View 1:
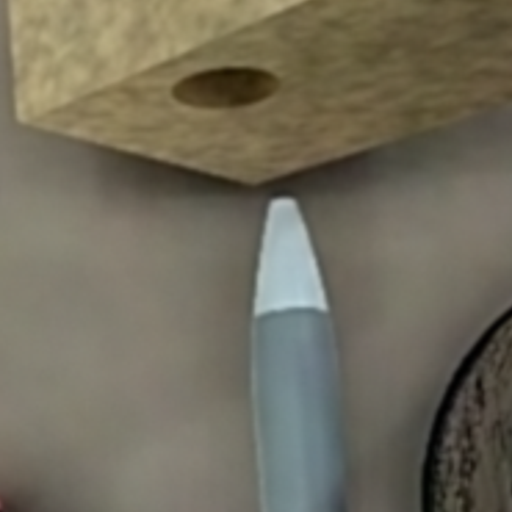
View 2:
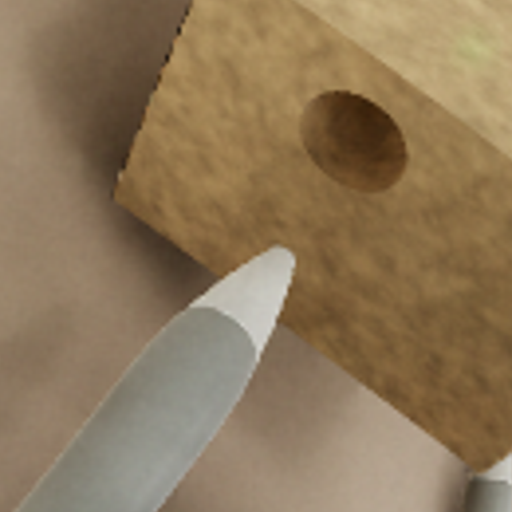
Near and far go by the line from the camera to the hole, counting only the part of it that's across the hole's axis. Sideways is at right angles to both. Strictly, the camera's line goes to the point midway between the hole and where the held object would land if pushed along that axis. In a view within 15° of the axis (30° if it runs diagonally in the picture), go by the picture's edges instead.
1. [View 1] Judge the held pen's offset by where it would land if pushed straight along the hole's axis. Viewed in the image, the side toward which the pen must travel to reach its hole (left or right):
Left
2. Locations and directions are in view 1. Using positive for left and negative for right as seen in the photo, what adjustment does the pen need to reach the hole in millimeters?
+5.9 mm
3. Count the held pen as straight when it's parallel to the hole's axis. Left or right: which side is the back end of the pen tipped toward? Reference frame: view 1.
Left
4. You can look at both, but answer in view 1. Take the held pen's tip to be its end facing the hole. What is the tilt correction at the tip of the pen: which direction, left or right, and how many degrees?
Left, 2.3°
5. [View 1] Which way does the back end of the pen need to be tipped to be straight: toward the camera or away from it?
The back end needs to be tipped away from the camera.
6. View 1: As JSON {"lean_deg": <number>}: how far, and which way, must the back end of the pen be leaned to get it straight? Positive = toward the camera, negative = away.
{"lean_deg": -4.2}
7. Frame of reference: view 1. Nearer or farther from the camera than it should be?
farther
